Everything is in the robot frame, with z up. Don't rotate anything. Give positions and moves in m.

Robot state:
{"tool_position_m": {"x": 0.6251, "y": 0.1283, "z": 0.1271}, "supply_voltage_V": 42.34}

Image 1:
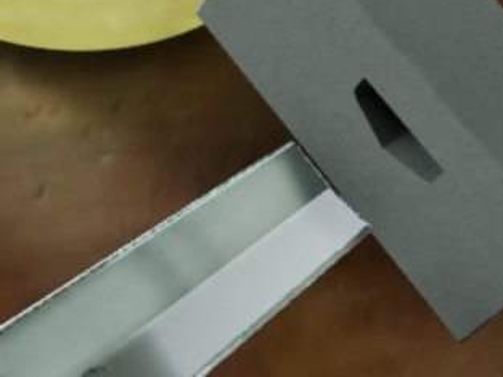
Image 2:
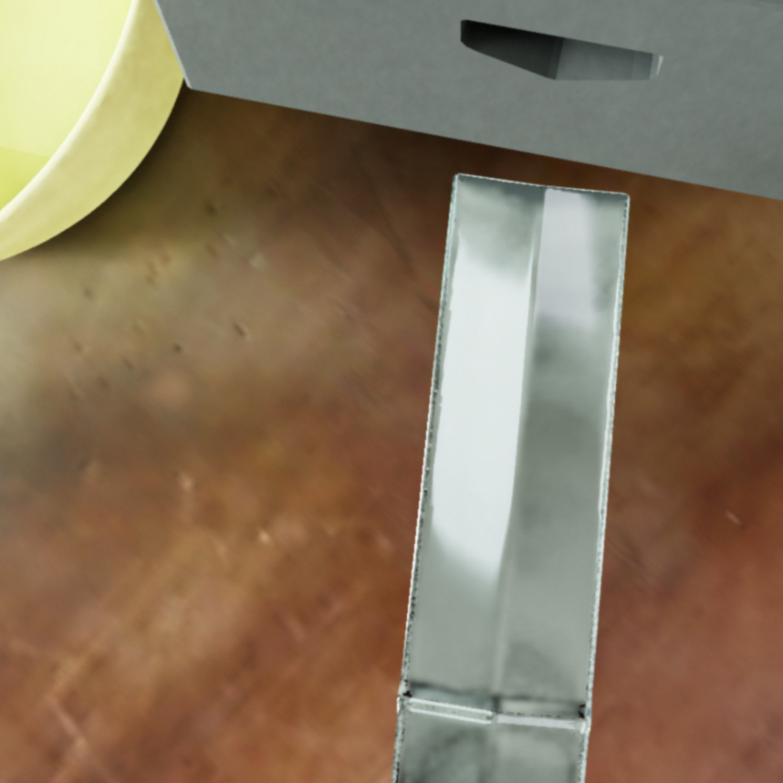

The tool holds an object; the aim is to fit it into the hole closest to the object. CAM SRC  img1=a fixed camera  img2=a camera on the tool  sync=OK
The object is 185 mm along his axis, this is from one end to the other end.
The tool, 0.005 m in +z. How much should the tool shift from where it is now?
{"x": 0.0000, "y": 0.0000, "z": 0.0050}
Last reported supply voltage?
42.34 V
